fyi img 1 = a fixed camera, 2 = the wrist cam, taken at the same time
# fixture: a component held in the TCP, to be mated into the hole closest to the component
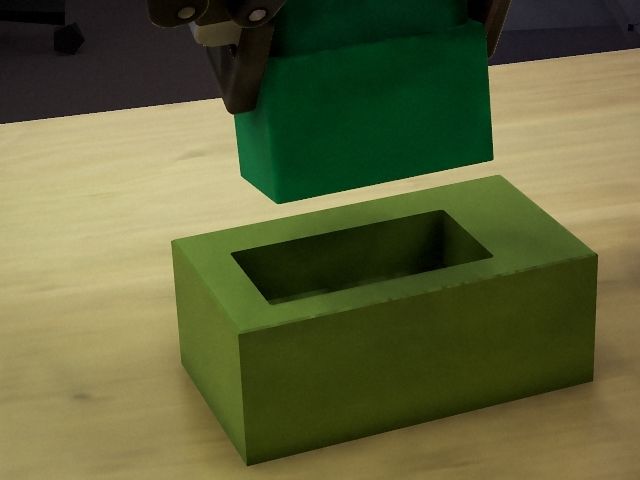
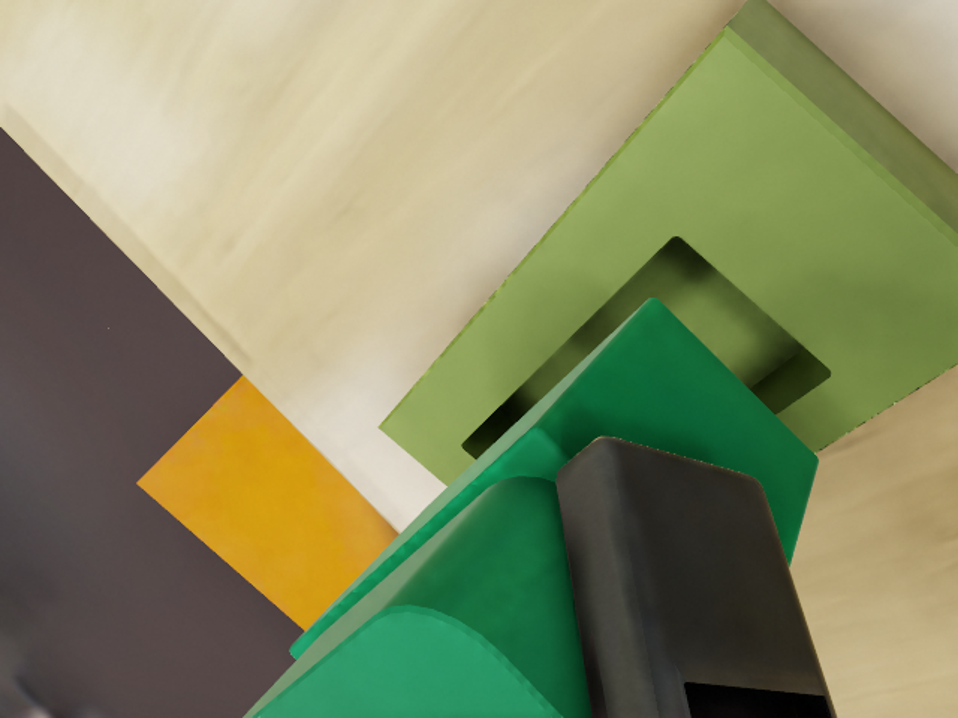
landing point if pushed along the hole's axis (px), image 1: [368, 251]
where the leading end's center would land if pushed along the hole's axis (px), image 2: [627, 403]
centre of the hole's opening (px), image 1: [361, 254]
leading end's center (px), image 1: [366, 168]
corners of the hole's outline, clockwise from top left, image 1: [229, 252], [442, 209], [494, 256], [270, 305]
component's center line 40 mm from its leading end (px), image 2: [464, 669]
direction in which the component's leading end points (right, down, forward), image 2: [0.48, -0.40, 0.78]
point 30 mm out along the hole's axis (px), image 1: [358, 156]
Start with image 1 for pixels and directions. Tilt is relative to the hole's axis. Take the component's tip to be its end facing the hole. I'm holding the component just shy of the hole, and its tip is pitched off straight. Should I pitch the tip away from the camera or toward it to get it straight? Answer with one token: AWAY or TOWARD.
AWAY
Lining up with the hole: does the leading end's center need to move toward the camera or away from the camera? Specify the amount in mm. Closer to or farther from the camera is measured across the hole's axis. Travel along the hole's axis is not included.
toward, 2 mm
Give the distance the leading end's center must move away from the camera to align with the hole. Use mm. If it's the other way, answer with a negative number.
-2
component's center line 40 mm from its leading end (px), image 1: [353, 24]
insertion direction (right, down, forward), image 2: [0.38, -0.49, 0.79]
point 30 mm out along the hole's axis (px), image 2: [576, 520]
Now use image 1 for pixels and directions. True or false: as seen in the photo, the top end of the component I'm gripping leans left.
True
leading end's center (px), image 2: [590, 489]
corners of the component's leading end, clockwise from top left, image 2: [424, 508], [653, 293], [823, 461], [543, 633]
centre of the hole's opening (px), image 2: [621, 414]
